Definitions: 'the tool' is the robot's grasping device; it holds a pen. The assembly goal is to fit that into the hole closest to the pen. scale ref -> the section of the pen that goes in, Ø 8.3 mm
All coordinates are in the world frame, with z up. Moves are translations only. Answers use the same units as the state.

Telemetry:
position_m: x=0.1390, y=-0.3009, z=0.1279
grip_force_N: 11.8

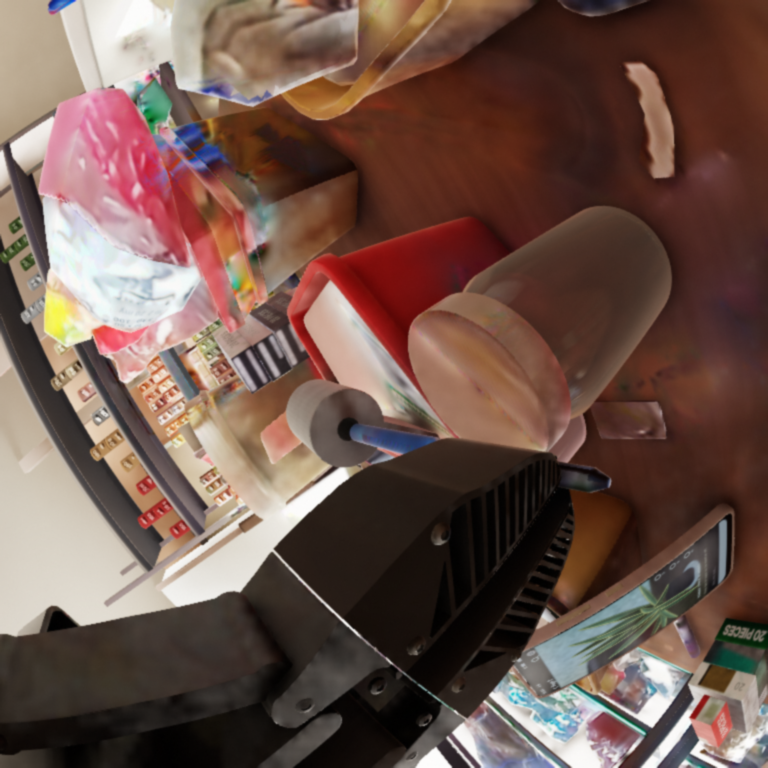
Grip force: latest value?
11.8 N
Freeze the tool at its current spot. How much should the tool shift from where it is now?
x=0.0000, y=0.0000, z=0.0000
